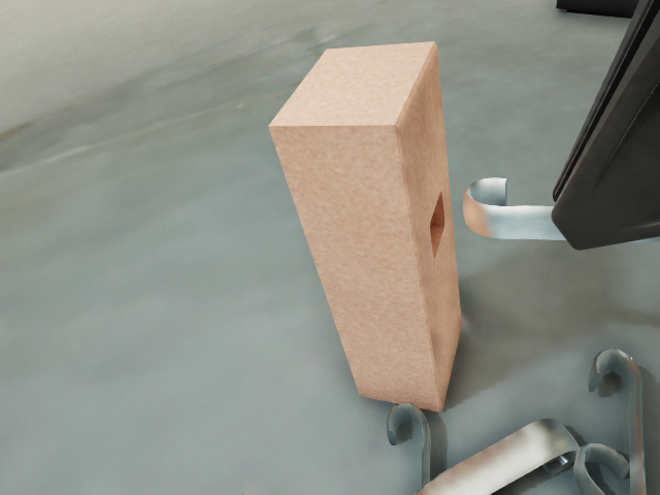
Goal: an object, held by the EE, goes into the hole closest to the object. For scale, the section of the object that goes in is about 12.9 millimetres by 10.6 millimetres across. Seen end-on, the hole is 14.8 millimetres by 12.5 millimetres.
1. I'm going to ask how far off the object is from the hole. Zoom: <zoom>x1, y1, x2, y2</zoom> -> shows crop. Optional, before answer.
<zoom>420, 160, 590, 330</zoom>
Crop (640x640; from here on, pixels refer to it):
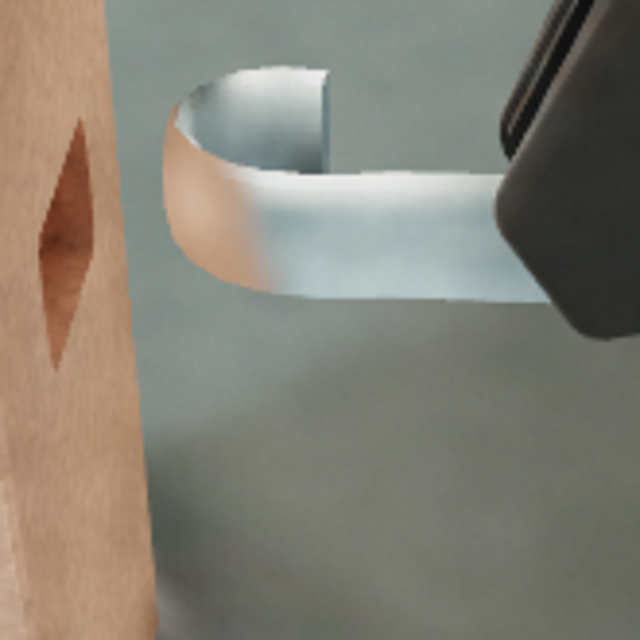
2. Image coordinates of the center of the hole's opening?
(68, 244)
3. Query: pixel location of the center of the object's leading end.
(167, 174)
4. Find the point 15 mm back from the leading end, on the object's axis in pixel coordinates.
(402, 182)
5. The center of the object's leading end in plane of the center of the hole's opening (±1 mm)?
No
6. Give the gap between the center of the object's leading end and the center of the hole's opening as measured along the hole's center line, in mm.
6.2
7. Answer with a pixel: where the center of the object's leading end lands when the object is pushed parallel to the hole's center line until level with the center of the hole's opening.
(75, 169)
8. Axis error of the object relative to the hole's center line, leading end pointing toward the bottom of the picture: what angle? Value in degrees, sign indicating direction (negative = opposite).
1
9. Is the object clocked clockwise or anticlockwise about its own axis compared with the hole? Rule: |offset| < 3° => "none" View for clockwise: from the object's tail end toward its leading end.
none
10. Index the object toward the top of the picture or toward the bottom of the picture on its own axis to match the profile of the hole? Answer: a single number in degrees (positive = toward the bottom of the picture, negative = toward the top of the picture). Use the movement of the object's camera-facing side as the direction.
-1
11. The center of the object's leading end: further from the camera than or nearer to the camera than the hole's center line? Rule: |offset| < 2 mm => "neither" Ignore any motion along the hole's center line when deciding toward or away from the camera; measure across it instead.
neither
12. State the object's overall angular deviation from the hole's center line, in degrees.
1
